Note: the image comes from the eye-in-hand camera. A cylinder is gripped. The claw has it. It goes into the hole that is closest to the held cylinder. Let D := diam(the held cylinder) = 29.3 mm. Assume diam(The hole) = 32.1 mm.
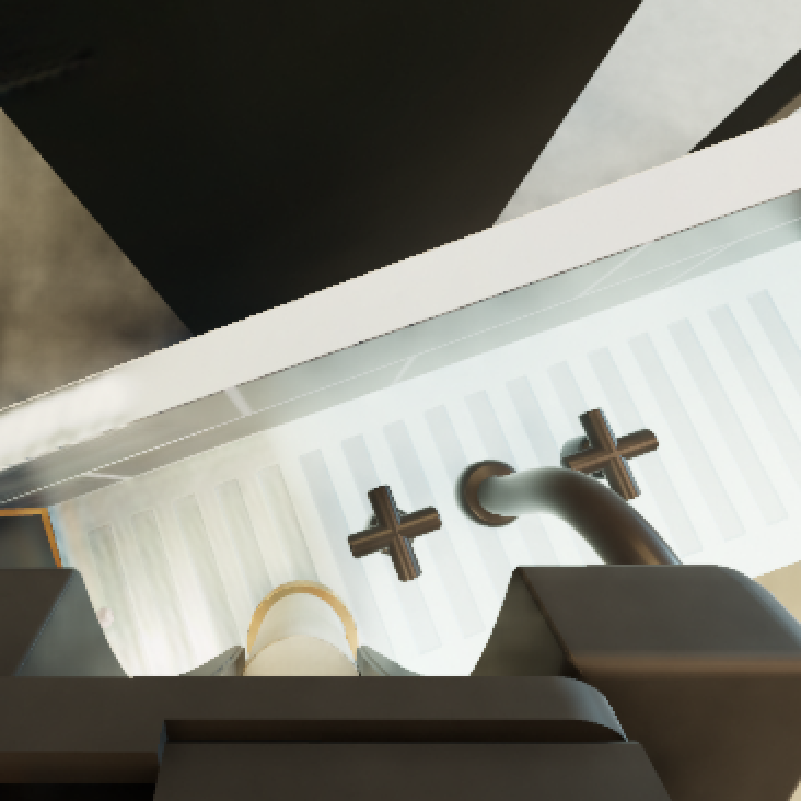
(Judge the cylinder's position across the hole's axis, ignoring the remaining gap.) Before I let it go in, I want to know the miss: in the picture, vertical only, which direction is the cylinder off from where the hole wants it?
Up
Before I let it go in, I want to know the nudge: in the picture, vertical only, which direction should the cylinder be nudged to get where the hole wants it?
Down
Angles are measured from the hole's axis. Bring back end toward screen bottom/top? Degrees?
Toward screen bottom, 3°
